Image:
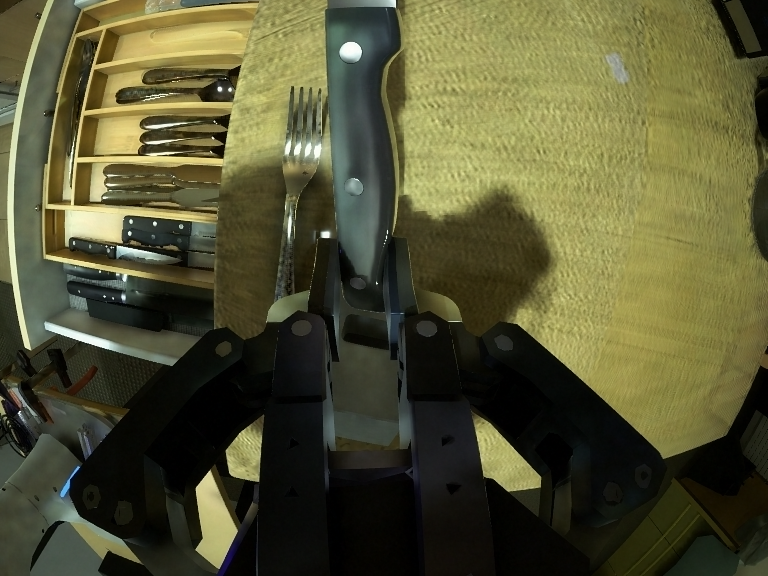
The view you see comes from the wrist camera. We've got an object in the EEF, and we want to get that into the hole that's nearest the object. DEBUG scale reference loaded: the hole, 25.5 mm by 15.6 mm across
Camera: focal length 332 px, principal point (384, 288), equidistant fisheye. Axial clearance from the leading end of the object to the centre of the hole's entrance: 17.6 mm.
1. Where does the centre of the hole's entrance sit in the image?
(371, 332)
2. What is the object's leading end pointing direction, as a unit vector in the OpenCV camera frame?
[-0.01, 0.71, 0.70]
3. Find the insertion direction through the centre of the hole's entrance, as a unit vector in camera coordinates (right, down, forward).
[-0.14, 0.64, 0.75]
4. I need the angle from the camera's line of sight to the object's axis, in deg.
42.8 deg
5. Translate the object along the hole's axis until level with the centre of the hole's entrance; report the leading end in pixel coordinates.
(366, 327)
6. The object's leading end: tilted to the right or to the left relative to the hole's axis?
right
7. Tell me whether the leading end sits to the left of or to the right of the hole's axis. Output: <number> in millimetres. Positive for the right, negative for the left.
-2.3
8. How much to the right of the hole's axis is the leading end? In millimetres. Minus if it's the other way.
-2.3
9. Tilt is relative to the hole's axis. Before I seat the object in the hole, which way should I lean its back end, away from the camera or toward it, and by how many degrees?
Toward the camera, by 4.0 degrees.
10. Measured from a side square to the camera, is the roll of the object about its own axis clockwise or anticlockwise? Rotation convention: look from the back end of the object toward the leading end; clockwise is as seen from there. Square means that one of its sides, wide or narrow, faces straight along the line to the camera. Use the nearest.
clockwise
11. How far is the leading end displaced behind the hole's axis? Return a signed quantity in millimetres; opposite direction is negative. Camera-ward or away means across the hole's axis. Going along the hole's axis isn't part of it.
2.0
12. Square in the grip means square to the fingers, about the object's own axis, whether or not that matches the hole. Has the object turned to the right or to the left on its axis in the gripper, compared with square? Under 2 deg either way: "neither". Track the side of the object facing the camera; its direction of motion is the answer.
left
